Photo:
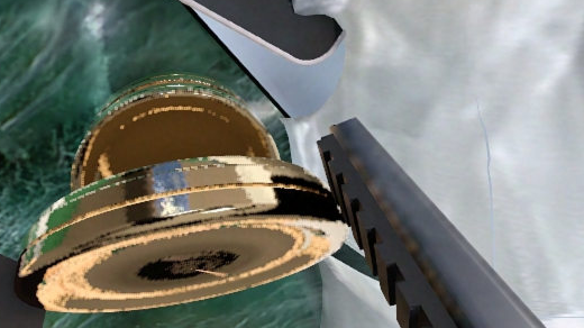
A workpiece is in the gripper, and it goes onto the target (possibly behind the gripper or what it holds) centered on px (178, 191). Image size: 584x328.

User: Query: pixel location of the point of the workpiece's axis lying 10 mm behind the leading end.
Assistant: (189, 273)
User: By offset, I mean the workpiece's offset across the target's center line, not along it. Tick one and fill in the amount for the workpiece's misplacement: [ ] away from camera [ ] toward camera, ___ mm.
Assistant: Toward camera, 8 mm
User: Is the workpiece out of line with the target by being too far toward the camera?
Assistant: Yes
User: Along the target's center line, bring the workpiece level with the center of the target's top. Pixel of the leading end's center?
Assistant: (178, 172)
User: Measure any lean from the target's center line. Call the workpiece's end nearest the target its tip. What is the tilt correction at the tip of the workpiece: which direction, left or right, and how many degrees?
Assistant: Right, 3.3°
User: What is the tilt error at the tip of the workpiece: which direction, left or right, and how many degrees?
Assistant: Left, 3.3°
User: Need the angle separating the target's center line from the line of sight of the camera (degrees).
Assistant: 37.3°
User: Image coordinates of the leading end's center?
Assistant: (183, 228)
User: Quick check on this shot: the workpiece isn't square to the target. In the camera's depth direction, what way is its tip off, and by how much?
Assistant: Toward the camera, 29.2°
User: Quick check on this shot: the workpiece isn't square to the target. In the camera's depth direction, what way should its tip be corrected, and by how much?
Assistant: Away from the camera, 29.2°
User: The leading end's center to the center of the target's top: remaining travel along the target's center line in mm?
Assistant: 25 mm
